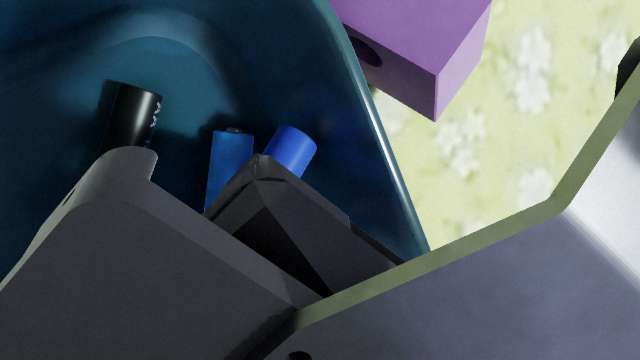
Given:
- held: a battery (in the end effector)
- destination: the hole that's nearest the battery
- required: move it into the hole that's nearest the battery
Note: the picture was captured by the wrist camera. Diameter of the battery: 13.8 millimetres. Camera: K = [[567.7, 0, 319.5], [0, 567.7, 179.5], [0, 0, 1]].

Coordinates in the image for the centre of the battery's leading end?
(300, 133)
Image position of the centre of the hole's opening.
(363, 51)
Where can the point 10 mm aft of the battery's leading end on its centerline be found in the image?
(284, 159)
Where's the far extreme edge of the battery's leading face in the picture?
(297, 139)
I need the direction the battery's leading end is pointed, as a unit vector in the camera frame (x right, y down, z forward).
[0.48, -0.82, 0.30]
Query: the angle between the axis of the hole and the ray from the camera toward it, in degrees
71°
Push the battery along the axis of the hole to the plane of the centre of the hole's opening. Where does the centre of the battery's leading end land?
(361, 53)
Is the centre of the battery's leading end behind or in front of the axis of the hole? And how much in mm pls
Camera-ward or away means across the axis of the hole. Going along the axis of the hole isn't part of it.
behind, 2.1 mm
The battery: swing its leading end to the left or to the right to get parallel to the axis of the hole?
right
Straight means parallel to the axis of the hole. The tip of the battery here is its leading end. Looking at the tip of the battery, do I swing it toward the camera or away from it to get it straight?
Toward
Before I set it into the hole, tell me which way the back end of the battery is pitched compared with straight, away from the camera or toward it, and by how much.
Toward the camera by 11°
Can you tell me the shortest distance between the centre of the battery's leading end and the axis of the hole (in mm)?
2.1 mm
